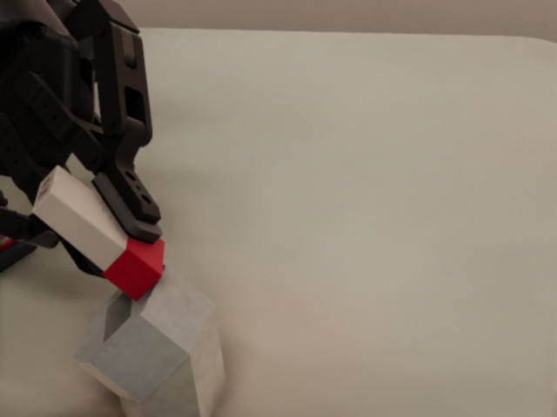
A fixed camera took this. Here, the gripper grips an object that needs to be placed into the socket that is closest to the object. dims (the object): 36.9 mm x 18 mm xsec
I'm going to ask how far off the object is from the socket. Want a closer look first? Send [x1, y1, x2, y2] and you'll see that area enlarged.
[30, 130, 310, 410]
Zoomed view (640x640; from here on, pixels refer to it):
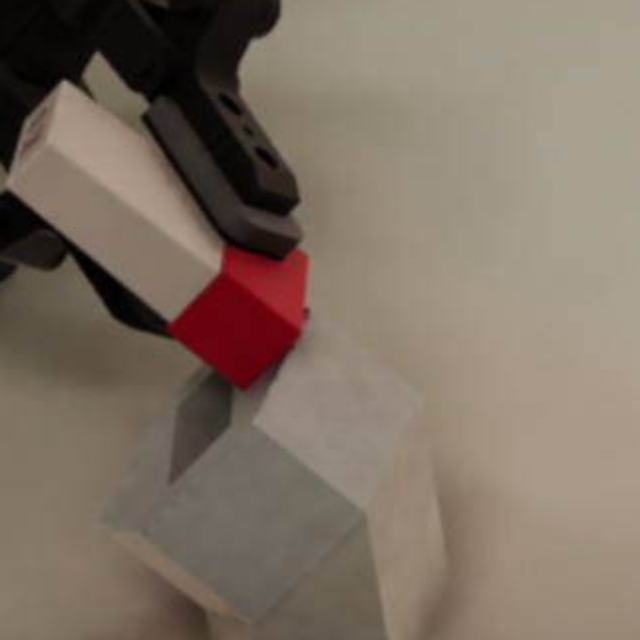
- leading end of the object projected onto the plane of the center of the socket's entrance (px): (283, 328)
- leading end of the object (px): (277, 323)
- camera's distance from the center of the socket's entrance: 73.6 cm
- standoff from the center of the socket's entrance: 0.001 m
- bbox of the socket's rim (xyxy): [167, 345, 237, 488]

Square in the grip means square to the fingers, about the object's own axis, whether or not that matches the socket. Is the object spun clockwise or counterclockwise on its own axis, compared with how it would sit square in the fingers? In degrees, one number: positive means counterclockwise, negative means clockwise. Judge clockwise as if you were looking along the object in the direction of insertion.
-1

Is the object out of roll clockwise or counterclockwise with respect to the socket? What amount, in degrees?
clockwise, 2 degrees

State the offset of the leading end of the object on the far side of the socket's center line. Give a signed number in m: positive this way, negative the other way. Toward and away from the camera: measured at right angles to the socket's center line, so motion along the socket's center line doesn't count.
-0.005

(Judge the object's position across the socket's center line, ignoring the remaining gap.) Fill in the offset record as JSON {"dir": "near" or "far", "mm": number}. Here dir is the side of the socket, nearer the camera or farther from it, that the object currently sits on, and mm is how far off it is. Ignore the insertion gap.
{"dir": "near", "mm": 5}
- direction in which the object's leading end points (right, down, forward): [0.74, 0.61, 0.29]

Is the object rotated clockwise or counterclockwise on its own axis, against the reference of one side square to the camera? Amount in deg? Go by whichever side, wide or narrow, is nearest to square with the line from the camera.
clockwise, 22 degrees
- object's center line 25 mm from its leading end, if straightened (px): (185, 248)
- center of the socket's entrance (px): (203, 415)
